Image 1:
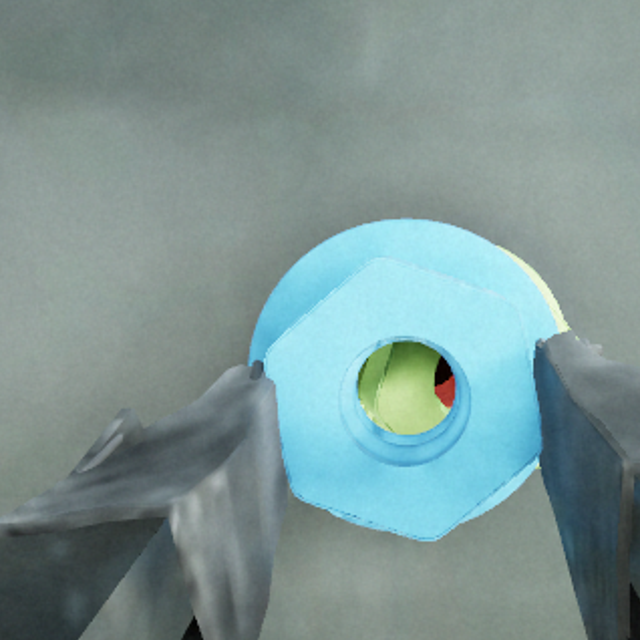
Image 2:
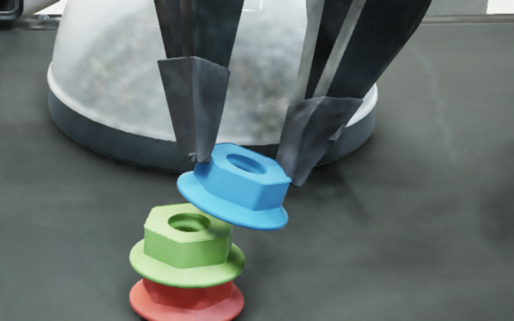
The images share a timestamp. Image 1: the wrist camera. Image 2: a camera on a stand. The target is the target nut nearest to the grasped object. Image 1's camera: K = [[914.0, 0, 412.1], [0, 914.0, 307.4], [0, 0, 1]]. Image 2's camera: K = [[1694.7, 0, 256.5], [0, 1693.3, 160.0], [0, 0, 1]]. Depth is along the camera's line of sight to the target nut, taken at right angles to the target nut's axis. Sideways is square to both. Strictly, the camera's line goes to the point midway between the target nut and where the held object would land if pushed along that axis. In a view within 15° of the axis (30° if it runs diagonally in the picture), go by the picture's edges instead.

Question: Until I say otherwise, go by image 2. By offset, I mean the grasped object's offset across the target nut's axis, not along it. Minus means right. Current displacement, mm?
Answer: -12.0 mm
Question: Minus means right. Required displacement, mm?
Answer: 12.0 mm
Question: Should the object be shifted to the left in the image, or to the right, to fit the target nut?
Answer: It should be shifted to the left.
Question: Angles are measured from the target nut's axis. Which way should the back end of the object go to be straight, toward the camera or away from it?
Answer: Toward the camera, by 4.5°.
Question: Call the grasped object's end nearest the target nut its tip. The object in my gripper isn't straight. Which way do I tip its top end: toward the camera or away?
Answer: Toward the camera.
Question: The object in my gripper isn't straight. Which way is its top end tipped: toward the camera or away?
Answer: Away from the camera.
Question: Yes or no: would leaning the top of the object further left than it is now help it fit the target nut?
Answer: yes
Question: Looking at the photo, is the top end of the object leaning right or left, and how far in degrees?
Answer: Right, 16.6°
